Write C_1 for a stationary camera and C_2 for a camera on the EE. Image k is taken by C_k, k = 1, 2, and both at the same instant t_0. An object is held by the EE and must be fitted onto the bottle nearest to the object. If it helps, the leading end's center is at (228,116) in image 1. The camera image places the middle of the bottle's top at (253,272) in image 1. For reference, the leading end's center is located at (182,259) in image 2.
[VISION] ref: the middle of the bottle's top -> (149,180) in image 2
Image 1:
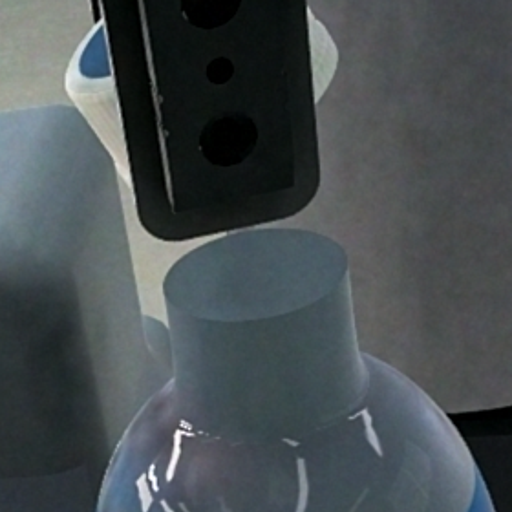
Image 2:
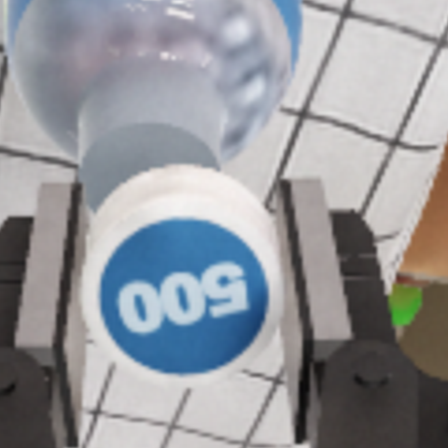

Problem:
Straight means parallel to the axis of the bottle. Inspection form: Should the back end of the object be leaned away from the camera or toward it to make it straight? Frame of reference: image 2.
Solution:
The back end should be leaned 23° away from the camera.
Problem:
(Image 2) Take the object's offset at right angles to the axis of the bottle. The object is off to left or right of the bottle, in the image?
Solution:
Right
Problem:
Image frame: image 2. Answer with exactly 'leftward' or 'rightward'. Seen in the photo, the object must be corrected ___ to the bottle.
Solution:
leftward
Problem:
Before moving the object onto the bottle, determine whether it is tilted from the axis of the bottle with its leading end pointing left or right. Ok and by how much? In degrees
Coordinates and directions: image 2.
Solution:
0°
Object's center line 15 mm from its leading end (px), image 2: (183,293)
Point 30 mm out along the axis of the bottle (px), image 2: (148,302)
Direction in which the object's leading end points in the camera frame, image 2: [-0.06, -0.22, 0.97]
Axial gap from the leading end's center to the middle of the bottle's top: 20.6 mm
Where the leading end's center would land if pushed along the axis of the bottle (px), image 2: (180,179)
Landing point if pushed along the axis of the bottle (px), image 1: (246,255)
